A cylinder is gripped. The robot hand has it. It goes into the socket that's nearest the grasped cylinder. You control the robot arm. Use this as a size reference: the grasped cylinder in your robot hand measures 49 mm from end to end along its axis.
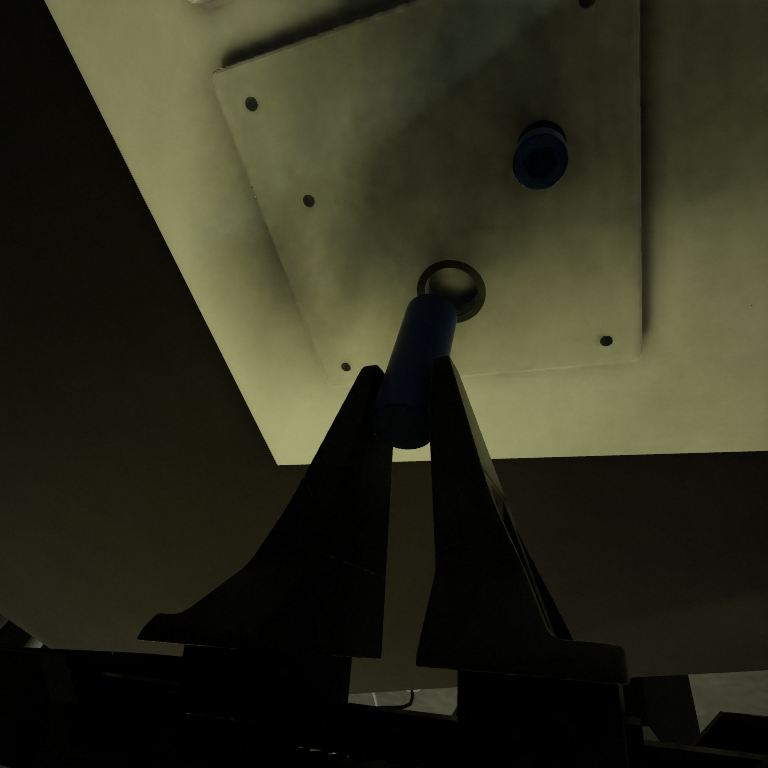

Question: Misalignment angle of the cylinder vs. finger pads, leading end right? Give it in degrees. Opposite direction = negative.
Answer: 0.4
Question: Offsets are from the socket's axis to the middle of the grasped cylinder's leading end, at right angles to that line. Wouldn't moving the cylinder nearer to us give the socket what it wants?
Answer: Yes
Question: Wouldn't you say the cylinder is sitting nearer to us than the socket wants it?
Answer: No
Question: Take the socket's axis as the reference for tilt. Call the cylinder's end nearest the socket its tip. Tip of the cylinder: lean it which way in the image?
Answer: Right
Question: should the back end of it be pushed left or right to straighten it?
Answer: left
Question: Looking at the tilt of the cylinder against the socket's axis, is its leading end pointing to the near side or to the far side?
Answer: near side
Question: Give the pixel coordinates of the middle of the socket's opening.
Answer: x=450, y=292
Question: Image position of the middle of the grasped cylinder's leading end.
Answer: x=431, y=315
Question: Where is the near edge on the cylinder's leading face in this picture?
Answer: x=438, y=294
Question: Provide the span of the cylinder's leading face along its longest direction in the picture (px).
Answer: 52 px
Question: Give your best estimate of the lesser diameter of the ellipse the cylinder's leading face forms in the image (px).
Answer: 42 px
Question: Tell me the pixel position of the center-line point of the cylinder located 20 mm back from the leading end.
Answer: x=421, y=354
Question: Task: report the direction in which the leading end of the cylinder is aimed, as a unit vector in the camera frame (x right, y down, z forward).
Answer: [0.22, -0.66, 0.72]
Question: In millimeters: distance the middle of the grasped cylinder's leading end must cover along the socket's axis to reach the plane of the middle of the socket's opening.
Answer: 10.4 mm
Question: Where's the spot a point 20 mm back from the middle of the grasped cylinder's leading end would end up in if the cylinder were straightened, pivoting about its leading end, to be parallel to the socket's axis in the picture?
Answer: x=419, y=348
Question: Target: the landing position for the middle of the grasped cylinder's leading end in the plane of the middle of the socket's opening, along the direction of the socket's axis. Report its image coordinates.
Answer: x=437, y=300
